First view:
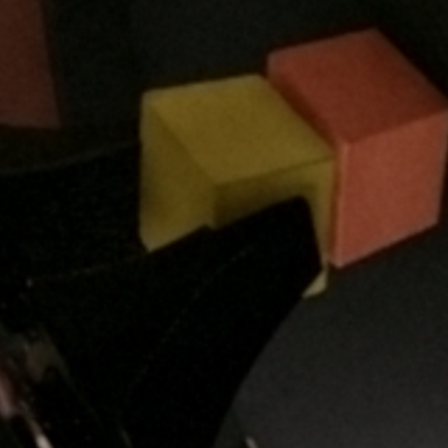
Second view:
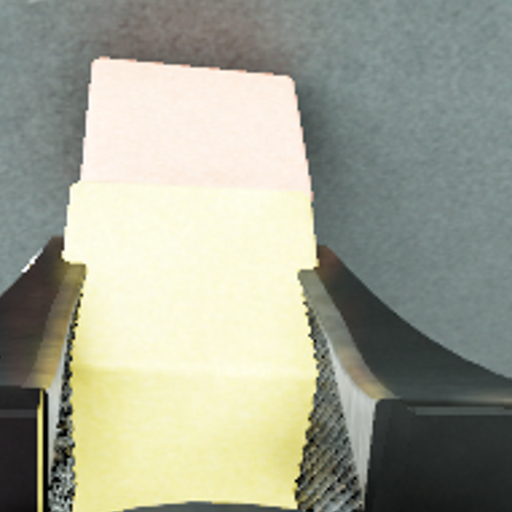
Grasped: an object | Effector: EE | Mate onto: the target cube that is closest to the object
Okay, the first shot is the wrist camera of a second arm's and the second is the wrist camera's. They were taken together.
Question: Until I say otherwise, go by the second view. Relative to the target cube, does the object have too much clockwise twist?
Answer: No.
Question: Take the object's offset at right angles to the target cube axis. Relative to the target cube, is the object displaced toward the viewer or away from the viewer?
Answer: Toward the viewer
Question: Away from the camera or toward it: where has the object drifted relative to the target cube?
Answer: Toward it
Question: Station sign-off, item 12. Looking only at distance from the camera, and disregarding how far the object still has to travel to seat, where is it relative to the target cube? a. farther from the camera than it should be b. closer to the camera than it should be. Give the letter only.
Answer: b
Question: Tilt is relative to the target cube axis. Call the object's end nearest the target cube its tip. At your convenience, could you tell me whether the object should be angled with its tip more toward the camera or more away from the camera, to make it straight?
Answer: Away
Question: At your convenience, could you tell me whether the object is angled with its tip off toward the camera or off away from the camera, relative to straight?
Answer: Toward
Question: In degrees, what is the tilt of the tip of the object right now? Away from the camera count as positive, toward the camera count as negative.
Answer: -6°
